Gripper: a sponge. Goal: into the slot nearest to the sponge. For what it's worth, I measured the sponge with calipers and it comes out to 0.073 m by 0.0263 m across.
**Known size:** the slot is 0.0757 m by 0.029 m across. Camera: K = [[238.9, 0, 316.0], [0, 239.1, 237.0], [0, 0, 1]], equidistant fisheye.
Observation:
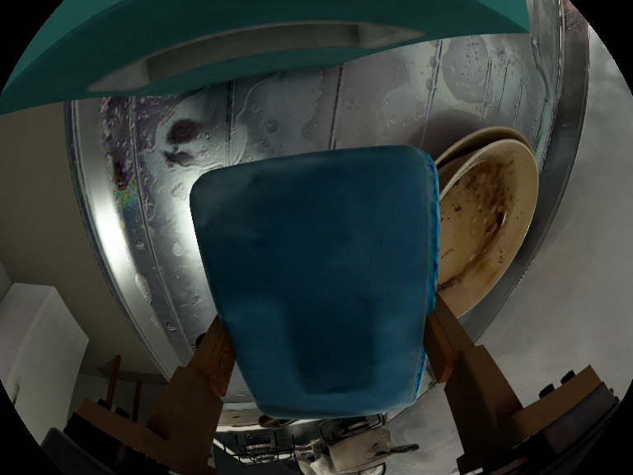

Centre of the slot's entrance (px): (255, 42)
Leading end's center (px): (307, 155)
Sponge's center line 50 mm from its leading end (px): (326, 302)
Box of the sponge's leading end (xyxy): [193, 142, 424, 173]
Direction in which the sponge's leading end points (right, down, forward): [-0.12, -0.96, -0.26]
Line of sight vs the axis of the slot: 76°
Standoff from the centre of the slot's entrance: 36.5 mm
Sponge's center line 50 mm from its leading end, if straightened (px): (322, 276)
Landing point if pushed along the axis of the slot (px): (293, 36)
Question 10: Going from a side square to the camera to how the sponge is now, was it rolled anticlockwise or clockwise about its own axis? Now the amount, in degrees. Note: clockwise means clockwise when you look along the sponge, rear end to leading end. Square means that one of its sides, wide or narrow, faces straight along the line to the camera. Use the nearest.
Anticlockwise, 4°
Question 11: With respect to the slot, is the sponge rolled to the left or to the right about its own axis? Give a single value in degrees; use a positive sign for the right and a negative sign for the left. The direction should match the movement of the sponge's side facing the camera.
-15
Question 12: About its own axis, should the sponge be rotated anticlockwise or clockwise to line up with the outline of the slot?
Clockwise
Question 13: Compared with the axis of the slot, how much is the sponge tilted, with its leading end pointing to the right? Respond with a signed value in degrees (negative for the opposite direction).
+1
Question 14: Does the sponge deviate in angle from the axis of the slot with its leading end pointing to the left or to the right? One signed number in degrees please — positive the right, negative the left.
+1
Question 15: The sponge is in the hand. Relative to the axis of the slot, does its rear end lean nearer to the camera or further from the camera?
Nearer
